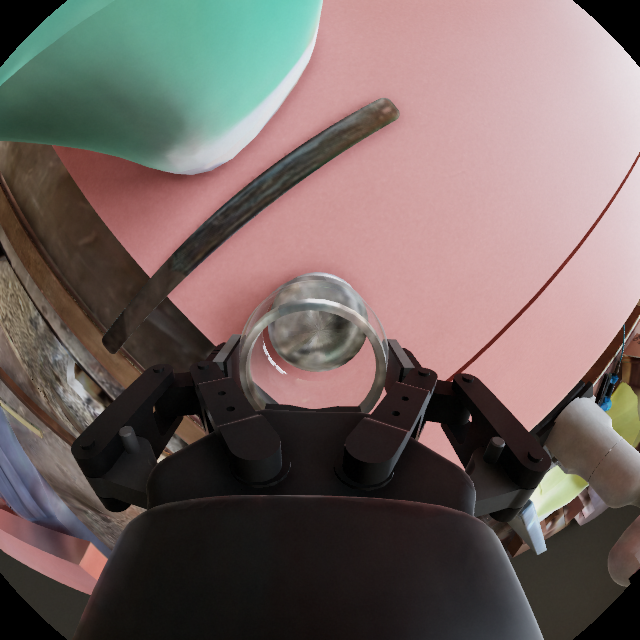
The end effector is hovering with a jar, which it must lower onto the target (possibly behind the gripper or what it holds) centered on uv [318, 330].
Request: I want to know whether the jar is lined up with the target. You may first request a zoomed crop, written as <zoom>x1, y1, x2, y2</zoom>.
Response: <zoom>240, 260, 430, 450</zoom>
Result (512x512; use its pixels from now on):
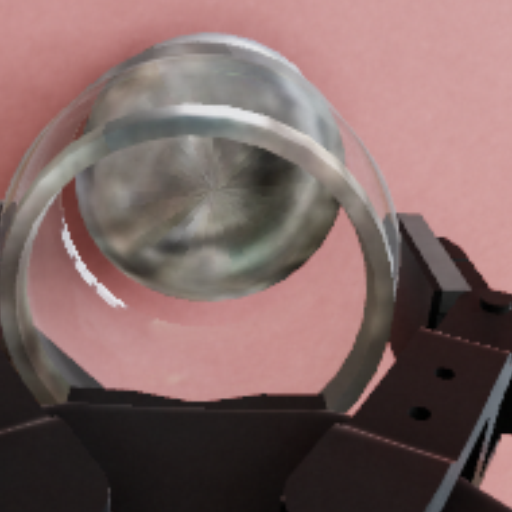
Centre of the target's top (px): [212, 188]
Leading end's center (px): [202, 199]
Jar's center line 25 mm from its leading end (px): [199, 234]
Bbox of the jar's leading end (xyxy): [55, 50, 350, 332]
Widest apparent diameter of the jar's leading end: 294 px
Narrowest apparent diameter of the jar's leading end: 280 px
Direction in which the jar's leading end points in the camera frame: [0.00, -0.25, 0.97]
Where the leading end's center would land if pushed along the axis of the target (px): [200, 189]

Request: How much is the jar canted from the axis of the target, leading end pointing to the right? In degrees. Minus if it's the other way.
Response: 3

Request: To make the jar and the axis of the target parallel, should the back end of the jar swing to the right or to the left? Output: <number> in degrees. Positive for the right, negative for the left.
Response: 3

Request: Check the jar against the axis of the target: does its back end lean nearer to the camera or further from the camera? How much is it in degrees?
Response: 5 deg nearer
